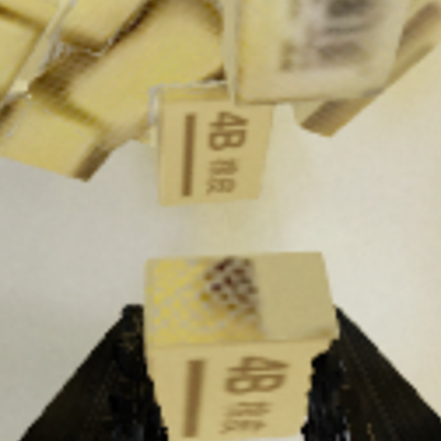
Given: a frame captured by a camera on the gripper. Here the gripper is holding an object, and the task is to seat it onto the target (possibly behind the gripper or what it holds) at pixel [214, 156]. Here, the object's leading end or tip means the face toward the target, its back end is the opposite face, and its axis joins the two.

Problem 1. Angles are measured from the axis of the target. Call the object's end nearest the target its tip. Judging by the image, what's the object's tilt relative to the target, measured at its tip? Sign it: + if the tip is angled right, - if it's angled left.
3°
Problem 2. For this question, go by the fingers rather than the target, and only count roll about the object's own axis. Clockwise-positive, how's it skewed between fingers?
+5°
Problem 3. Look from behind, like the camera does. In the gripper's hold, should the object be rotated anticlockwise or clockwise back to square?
It should be rotated anticlockwise by 5 degrees.
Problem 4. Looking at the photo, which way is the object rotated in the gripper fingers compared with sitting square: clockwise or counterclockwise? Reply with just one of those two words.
clockwise
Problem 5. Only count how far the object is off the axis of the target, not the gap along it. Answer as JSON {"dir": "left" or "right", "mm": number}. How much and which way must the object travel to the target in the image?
{"dir": "right", "mm": 2.1}
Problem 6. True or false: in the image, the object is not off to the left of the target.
False
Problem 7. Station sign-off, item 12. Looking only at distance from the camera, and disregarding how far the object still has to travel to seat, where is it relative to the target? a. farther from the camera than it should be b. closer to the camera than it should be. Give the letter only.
b
